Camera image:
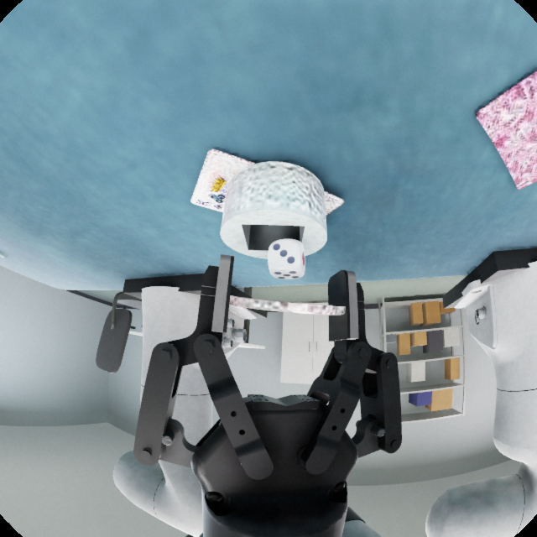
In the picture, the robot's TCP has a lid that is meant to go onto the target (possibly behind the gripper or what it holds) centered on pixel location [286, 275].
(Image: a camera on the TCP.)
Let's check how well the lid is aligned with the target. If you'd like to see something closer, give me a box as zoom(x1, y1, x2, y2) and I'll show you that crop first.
zoom(180, 180, 390, 390)
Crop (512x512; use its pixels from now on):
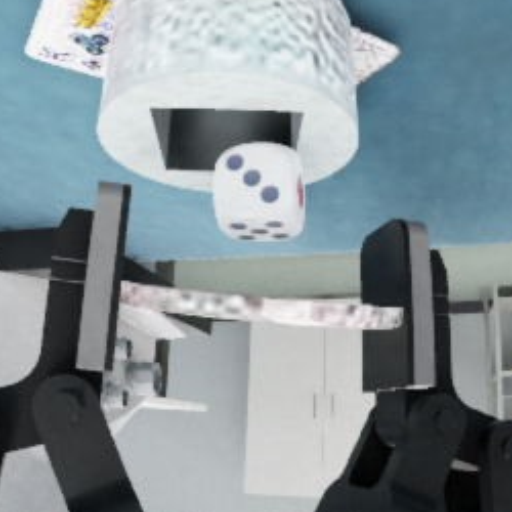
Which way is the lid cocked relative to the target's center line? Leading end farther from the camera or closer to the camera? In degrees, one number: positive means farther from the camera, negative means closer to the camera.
-12.9
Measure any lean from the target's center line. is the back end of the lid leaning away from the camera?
yes
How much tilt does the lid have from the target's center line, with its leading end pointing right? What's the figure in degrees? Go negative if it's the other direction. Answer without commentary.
3.6
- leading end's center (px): (259, 296)
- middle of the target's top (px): (259, 231)
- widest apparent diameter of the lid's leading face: 288 px
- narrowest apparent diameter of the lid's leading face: 3 px
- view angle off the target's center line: 71.5 deg
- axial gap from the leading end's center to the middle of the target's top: 14.0 mm
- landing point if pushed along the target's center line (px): (261, 232)
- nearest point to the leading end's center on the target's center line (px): (257, 295)
